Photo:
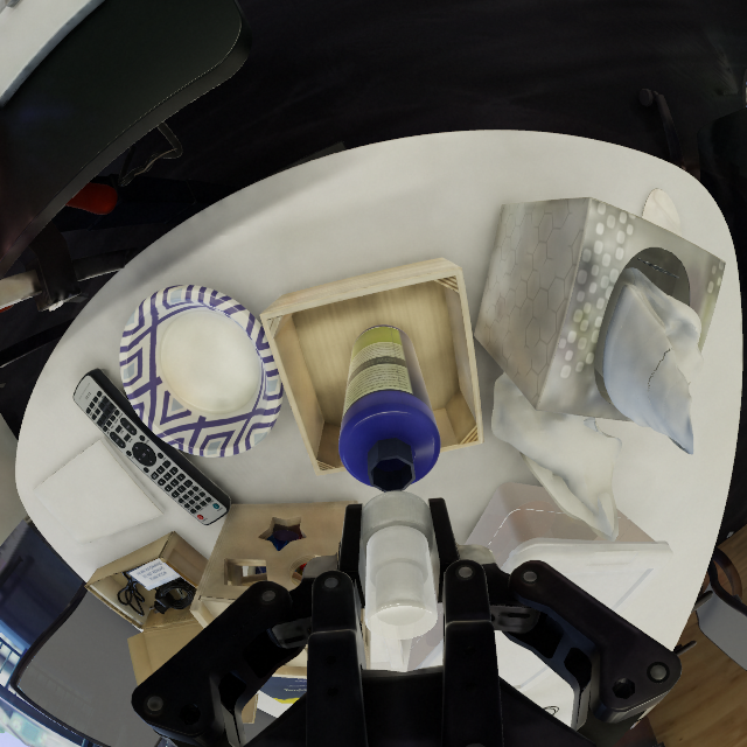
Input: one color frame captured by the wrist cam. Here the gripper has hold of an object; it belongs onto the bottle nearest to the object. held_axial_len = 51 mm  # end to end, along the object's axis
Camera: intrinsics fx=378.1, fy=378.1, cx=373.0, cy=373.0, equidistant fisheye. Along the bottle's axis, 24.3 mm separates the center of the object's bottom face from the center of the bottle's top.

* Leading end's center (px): [395, 517]
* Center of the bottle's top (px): [391, 475]
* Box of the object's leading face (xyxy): [361, 490, 430, 542]
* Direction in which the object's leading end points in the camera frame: [0.01, -0.32, 0.95]
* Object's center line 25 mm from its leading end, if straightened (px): [399, 566]
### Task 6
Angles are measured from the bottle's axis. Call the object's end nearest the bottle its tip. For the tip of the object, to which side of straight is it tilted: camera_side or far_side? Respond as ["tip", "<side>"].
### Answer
["tip", "far_side"]
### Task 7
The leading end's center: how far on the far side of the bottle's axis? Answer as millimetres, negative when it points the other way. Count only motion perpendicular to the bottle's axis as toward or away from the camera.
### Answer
+3.0
